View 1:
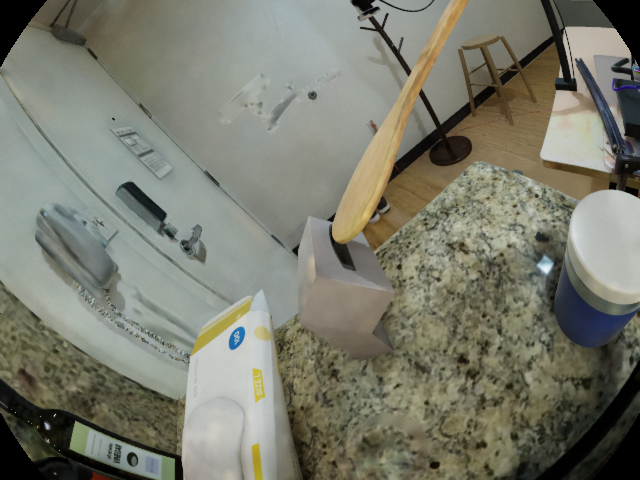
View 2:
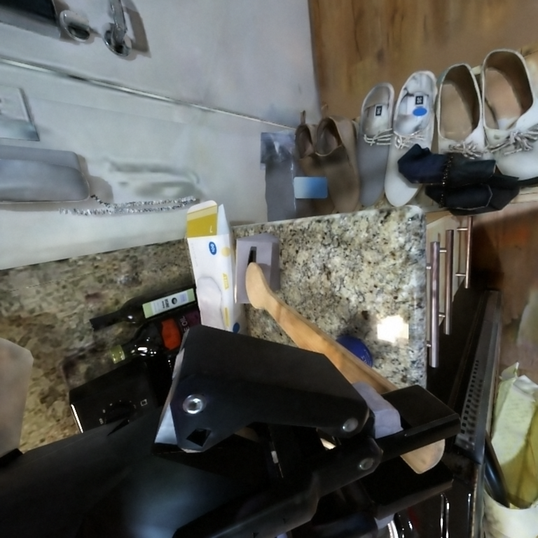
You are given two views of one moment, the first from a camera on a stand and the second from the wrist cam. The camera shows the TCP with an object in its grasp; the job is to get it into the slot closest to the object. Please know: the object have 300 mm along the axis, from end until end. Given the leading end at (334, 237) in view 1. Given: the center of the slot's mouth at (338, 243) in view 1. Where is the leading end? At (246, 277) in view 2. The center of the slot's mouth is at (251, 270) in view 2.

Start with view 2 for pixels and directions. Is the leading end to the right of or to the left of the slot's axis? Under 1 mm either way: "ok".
left
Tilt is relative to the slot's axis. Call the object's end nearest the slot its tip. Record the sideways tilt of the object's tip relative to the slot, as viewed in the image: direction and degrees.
Left, 9°
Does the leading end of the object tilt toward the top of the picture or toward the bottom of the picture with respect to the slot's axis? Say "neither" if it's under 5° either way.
neither
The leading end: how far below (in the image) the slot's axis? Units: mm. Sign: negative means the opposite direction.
9.8
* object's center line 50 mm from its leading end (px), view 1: (367, 177)
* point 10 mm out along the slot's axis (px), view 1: (342, 232)
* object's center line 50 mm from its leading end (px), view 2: (255, 286)
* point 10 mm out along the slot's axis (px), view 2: (252, 271)
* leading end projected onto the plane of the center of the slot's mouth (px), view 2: (246, 276)
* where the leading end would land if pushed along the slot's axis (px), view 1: (331, 247)
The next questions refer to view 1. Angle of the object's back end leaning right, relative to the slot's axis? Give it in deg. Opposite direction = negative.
9
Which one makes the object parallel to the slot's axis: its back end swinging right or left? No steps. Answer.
left
